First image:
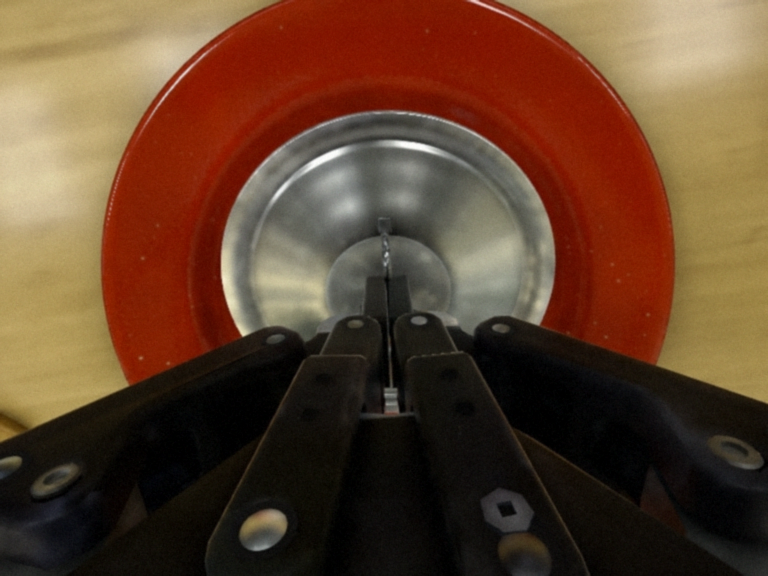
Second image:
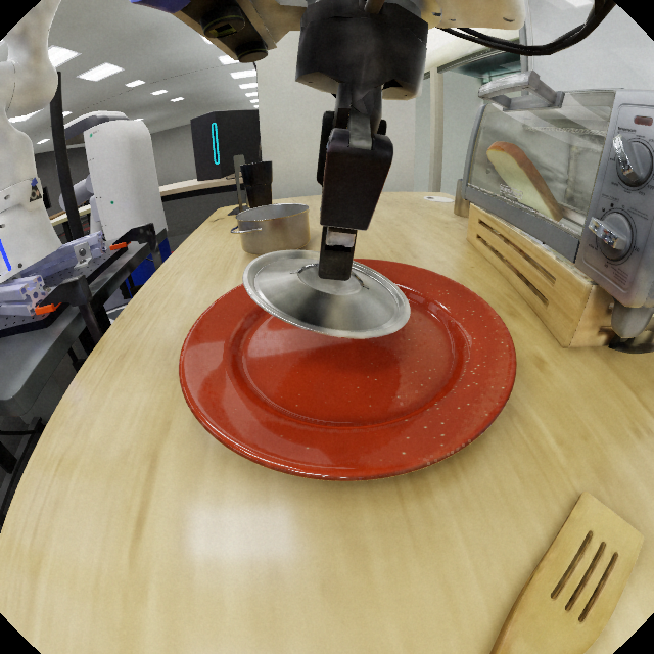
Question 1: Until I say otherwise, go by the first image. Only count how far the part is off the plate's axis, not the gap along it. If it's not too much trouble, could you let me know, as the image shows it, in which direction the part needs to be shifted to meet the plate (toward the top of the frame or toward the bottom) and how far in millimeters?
Toward the bottom of the frame, 13 mm
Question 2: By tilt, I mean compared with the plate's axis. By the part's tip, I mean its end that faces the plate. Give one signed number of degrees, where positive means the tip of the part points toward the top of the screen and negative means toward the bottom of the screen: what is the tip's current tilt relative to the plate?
16
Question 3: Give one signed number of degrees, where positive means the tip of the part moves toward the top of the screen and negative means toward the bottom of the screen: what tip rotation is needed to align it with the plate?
-16
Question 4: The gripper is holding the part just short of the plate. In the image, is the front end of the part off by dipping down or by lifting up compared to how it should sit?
up
